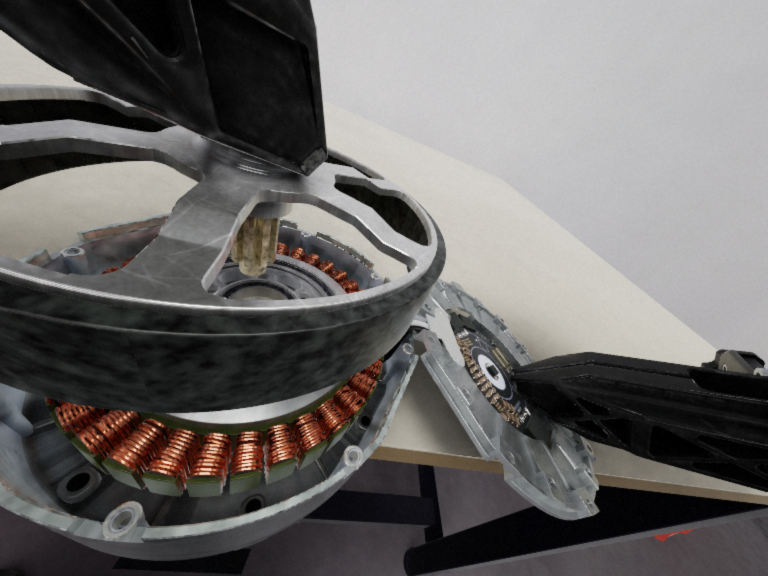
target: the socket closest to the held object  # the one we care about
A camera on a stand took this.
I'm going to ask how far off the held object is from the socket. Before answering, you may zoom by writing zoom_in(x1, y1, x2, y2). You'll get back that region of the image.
zoom_in(60, 90, 350, 380)
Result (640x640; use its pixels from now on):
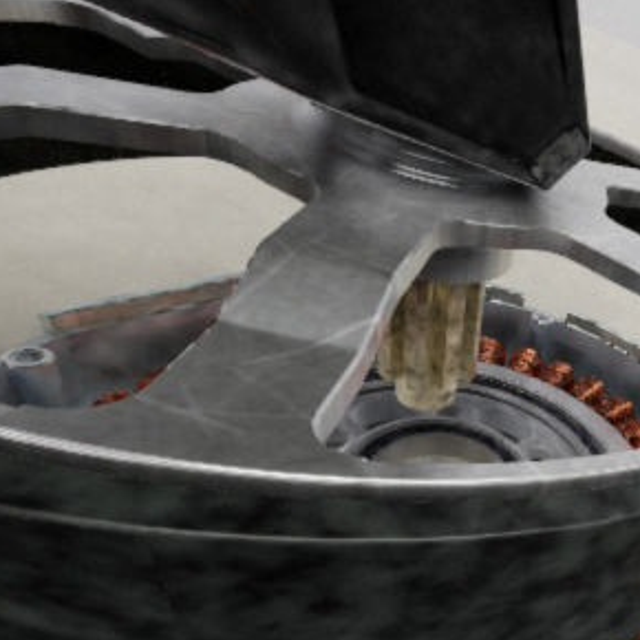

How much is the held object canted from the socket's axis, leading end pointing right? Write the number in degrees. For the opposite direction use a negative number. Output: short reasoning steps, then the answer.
Leading end at [425, 395]
20 mm back along its center line: [433, 236]
If it were straight, that would be at [437, 239]
The difference has a component of 3.9 px left
At about 11.44 px/mm, that's 3.9 / 11.44 = 0.3 mm
Its back end leans asin(0.3 / 20) = 1° that way, so its leading end points right
Answer: +1

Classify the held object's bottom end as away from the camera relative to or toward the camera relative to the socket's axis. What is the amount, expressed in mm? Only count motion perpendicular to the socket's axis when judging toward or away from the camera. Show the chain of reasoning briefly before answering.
Leading end at [425, 395], socket at [441, 475]
Gap along the axis ≈ 9.5 mm
Pushed straight in, it lands at [421, 452]
Its miss has a component of 21.9 px away from the camera
Scale that way ≈ 5.55 px/mm
Offset = 21.9 / 5.55 = 3.9 mm
Answer: Away, 3.9 mm

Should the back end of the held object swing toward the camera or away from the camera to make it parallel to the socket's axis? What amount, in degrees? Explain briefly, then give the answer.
If it were straight, the held object would be seen about 51° from end-on
It's seen about 52° from end-on
Its back end leans 52 - 51 = 1° away from the camera, so its leading end points toward the camera
Answer: Toward, 1 degree
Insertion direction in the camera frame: [-0.35, 0.73, 0.58]
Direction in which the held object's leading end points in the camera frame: [-0.33, 0.74, 0.58]
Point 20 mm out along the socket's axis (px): [455, 344]
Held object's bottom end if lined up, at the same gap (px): [447, 418]
